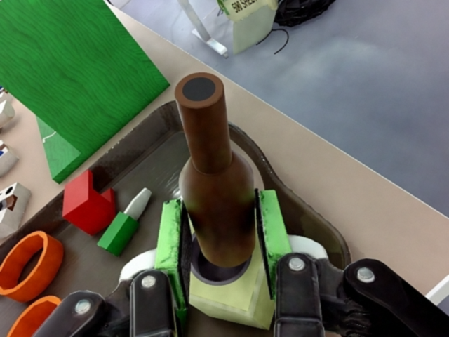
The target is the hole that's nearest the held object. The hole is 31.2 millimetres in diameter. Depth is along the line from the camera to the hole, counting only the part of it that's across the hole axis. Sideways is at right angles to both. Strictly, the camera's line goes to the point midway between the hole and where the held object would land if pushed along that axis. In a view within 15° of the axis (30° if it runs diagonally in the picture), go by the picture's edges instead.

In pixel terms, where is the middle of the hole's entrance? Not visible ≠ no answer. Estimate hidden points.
x=218, y=251

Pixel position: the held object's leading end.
x=227, y=240

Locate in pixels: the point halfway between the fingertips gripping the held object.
x=222, y=214

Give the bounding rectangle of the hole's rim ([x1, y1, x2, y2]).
[189, 223, 248, 281]

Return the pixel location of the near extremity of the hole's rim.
x=232, y=277

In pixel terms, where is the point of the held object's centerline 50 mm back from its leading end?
x=218, y=190

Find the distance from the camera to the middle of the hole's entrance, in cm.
20.3 cm

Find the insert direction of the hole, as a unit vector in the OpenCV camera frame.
[0.14, 0.46, 0.88]

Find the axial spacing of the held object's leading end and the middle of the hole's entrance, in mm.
13.1 mm

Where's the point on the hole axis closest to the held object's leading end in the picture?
x=214, y=244

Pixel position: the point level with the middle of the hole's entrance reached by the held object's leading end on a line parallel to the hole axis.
x=231, y=247

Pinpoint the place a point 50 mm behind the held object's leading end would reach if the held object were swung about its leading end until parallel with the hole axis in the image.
x=209, y=202

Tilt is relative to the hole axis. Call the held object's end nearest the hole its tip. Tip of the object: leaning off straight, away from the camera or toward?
Toward

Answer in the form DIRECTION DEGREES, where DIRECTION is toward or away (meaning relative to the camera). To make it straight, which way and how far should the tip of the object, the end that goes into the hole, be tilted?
away 4

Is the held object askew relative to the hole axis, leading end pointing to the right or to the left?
left

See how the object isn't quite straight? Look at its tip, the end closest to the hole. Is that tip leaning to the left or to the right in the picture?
Left
